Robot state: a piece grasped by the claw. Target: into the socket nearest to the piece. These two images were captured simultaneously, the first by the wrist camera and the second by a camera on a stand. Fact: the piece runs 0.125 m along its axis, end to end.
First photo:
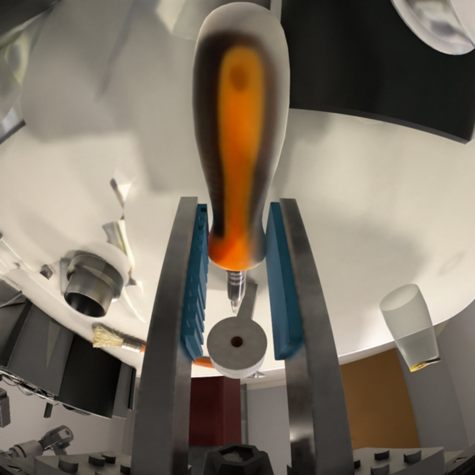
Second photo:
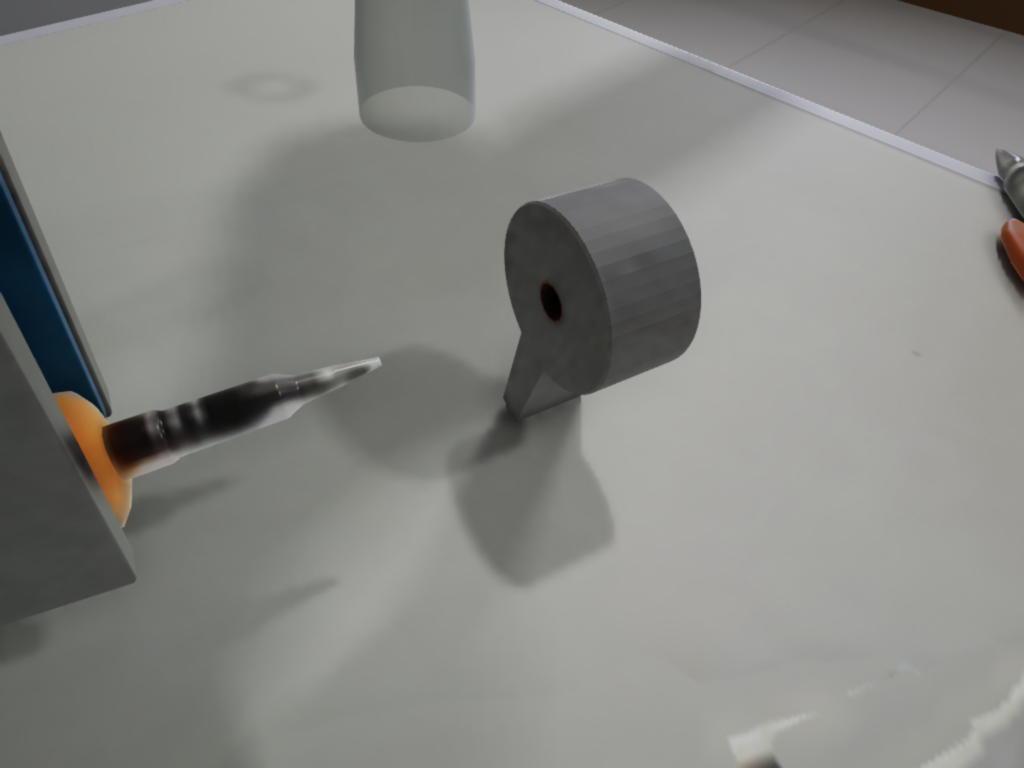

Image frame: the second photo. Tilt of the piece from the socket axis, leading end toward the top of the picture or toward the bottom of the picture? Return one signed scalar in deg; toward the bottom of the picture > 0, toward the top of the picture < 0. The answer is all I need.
-0.5
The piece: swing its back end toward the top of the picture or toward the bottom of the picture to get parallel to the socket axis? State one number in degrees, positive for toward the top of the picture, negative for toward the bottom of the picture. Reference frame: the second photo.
+0.5
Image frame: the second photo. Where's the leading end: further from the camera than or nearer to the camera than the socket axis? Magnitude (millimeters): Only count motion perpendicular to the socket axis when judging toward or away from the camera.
0 mm
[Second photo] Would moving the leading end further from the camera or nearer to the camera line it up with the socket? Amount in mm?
0 mm
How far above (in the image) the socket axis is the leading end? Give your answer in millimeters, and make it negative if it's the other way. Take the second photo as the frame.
0
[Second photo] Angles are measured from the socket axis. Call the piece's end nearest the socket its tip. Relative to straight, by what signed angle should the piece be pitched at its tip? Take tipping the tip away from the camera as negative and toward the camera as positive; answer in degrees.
-3.1°
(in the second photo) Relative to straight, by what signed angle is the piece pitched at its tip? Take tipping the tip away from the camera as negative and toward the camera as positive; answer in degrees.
+3.1°
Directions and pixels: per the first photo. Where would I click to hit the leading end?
[235, 314]
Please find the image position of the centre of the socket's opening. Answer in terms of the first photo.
[236, 341]
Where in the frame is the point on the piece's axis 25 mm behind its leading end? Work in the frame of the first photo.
[236, 283]
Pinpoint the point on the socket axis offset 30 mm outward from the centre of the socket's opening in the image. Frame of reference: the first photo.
[236, 319]
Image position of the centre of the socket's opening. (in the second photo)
[550, 302]
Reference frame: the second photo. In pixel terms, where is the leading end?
[379, 361]
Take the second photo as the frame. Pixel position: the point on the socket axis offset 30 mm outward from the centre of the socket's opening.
[406, 351]
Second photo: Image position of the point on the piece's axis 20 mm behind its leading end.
[264, 401]
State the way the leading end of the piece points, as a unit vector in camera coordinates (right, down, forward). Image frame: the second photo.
[0.89, -0.34, 0.30]
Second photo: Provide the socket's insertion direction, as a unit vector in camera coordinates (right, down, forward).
[0.87, -0.33, 0.36]
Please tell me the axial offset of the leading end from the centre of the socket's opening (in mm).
35
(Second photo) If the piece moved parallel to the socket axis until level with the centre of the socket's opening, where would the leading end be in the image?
[552, 303]
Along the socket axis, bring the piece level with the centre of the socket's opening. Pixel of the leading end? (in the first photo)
[236, 341]
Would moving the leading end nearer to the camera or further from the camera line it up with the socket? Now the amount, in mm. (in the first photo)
0 mm
